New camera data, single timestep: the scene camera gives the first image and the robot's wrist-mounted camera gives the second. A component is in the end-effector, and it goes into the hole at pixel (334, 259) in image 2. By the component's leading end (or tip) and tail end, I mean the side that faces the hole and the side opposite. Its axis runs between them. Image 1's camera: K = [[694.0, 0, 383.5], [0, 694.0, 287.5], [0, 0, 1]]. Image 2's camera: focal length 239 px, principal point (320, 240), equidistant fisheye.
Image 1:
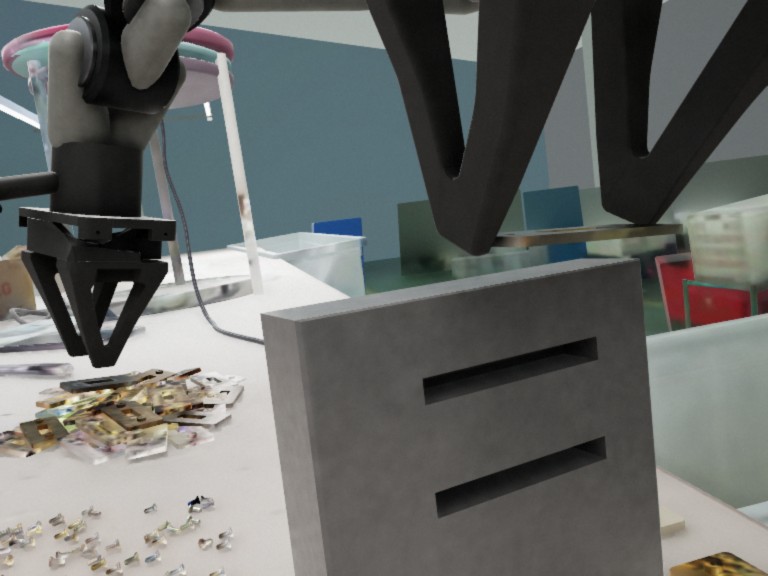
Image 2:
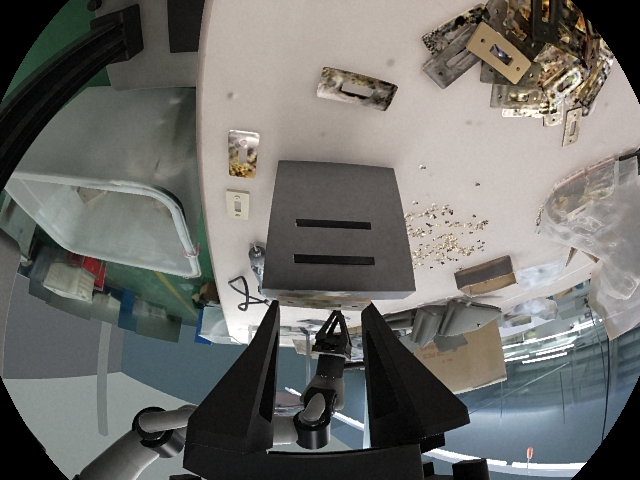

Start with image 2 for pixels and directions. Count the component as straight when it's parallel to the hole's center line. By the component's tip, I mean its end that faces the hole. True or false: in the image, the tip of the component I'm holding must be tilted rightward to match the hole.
False

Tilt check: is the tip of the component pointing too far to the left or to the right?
right

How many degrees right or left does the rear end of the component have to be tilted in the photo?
2° right.

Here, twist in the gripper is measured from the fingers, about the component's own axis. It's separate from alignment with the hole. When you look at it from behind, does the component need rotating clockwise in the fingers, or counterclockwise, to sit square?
counterclockwise

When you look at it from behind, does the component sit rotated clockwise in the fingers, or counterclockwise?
clockwise

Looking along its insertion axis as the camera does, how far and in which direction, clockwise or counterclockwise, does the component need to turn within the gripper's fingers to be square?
It needs to turn 4° counterclockwise in the fingers.

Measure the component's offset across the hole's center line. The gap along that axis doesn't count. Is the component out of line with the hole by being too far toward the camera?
Yes

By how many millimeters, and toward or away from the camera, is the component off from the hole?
30.7 mm toward the camera.

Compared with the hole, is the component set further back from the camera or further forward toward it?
Further forward

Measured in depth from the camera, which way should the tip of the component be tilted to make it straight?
Away from the camera

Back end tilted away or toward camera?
away

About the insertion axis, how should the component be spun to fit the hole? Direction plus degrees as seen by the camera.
CCW 3°
